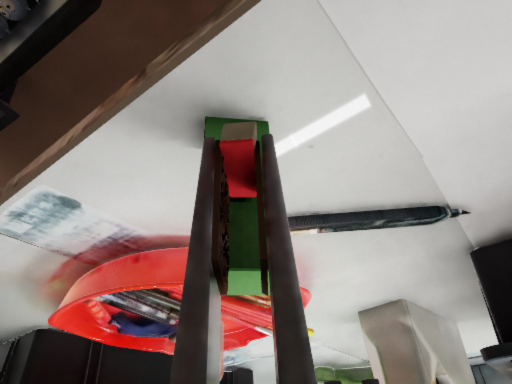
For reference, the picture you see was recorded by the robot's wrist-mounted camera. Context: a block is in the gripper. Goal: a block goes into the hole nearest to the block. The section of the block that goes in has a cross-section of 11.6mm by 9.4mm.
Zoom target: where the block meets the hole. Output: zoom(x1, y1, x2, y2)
zoom(160, 120, 330, 290)
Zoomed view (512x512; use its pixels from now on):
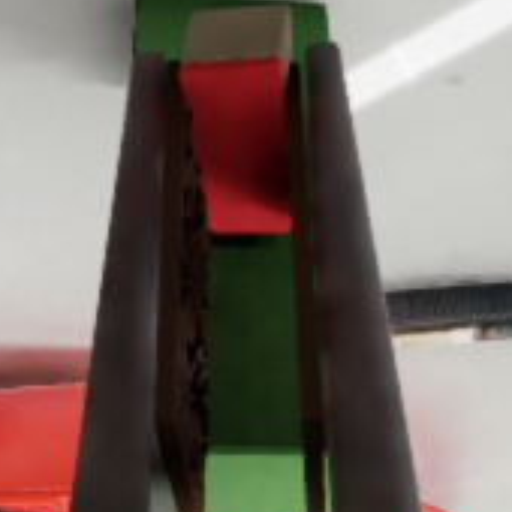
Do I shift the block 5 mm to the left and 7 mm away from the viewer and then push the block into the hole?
Not yet. Tilt the block's tail end 11.3 degrees to the right and 3.5 degrees away from the viewer, pivoting on its leading end. Roll it 8.6 degrees anticlockwise, as seen from its tail end. Then make that move, and push it straight in.
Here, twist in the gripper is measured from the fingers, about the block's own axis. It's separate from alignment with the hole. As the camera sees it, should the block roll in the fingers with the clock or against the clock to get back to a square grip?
against the clock
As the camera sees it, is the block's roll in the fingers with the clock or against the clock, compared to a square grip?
with the clock
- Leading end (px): (253, 207)
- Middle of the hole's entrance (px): (220, 208)
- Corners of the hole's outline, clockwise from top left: (167, 169), (271, 175), (275, 248), (166, 244)
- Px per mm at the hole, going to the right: 6.7
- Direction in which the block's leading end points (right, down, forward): [0.05, 0.57, 0.82]
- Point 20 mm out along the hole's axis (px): (236, 119)
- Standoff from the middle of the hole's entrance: 11 mm
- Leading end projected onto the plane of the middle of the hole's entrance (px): (244, 252)
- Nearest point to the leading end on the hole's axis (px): (228, 162)
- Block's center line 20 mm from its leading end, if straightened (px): (274, 109)
